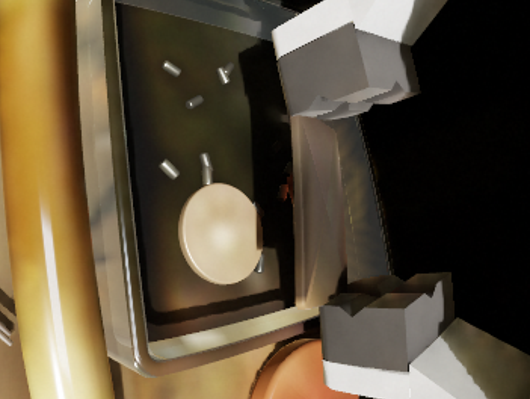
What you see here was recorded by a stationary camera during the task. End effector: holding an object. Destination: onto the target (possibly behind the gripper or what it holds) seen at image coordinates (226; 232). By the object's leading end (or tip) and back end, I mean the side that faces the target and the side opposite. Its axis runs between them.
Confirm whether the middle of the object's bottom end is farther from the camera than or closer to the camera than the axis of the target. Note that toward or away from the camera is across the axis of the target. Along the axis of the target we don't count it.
farther

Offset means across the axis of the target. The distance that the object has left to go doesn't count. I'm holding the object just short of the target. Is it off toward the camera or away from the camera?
It's off away from the camera.

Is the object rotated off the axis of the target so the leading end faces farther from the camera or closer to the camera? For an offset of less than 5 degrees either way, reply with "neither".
closer

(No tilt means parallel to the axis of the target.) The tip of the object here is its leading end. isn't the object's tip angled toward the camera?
yes
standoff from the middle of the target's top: 20.6 mm
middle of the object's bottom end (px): [314, 209]
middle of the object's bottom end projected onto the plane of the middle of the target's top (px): [233, 230]
